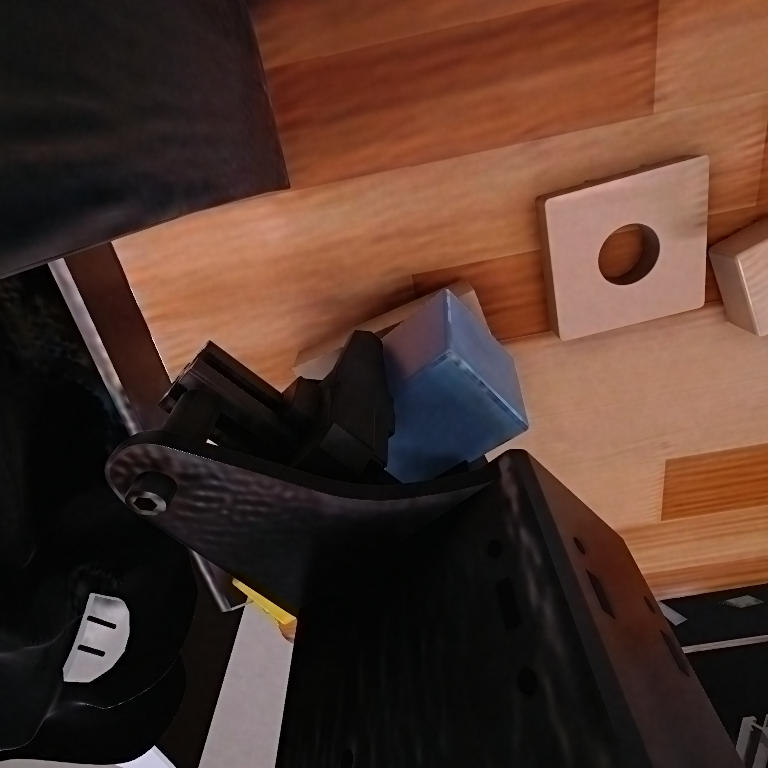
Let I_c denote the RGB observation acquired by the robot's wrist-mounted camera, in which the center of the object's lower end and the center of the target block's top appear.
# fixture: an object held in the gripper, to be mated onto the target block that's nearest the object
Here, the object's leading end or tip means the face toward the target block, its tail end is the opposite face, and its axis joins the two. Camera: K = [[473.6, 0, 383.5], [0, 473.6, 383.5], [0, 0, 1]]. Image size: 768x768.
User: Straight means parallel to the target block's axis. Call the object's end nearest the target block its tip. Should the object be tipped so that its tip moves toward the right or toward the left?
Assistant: Its tip should move toward the left.
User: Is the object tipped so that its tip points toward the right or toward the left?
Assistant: Its tip points toward the right.
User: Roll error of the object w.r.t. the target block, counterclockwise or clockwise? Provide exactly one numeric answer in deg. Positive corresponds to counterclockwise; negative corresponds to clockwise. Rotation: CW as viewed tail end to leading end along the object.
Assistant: 20.8
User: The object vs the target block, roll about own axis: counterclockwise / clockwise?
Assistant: Counterclockwise
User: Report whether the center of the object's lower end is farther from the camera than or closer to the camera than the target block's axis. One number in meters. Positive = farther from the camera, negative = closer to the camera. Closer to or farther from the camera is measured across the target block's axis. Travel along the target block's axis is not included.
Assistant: 0.000
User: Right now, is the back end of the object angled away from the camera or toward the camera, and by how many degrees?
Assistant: Away from the camera, 11.1 degrees
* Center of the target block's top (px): (399, 370)
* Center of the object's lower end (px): (398, 383)
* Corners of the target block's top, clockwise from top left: (290, 367), (475, 288), (505, 373), (333, 440)
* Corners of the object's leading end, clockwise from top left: (295, 406), (446, 285), (515, 357), (363, 457)
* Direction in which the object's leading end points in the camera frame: [0.09, -0.61, 0.79]
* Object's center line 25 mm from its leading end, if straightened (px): (403, 428)
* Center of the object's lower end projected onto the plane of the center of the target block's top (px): (397, 369)
